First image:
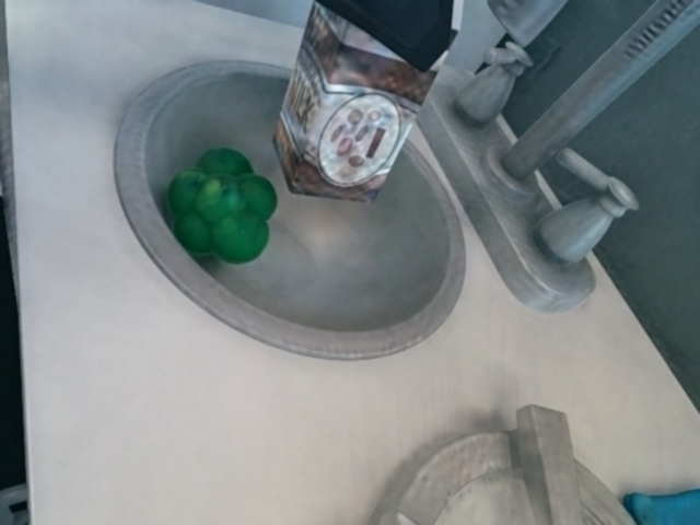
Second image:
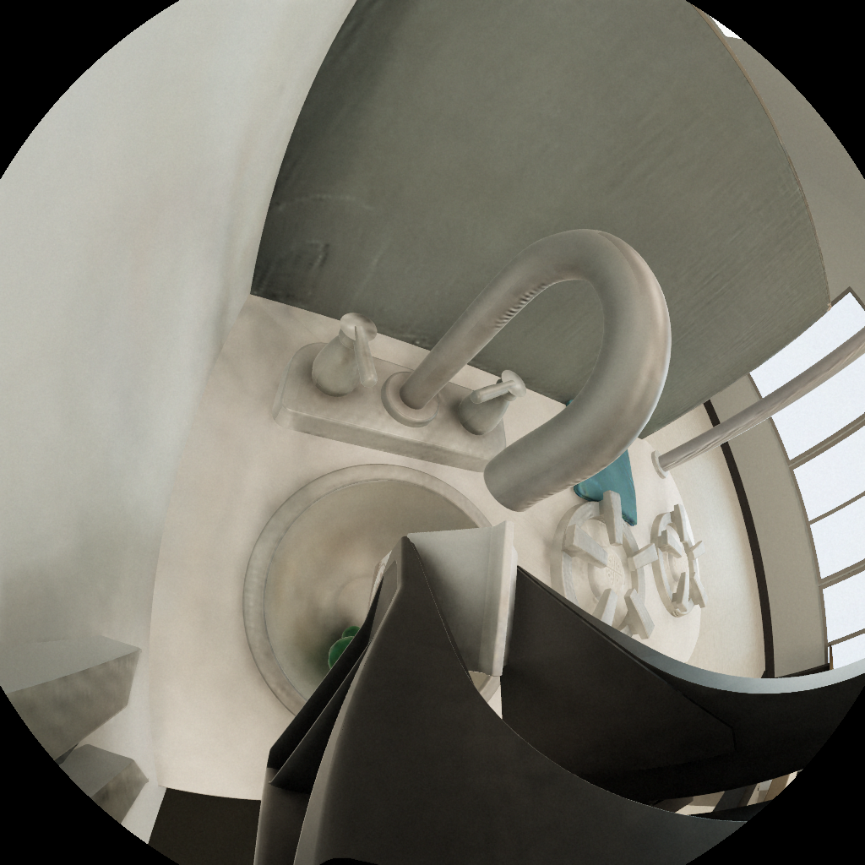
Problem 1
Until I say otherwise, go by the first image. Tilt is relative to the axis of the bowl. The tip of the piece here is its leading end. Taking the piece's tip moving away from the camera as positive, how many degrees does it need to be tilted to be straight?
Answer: 9°

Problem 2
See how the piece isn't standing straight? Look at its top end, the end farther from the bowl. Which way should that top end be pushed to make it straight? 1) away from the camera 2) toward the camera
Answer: 2

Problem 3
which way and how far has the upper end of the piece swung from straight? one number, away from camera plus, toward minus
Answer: +9°

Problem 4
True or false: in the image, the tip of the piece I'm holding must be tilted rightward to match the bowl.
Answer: False

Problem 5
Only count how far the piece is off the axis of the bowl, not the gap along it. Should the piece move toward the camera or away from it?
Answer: toward

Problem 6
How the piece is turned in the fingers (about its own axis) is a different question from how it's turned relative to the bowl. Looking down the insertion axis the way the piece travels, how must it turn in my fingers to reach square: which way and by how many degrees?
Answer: Clockwise, 3 degrees

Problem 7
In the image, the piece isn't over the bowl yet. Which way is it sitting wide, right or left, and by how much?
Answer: Left, 1.6 mm

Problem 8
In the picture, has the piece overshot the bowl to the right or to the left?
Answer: It has overshot to the left.
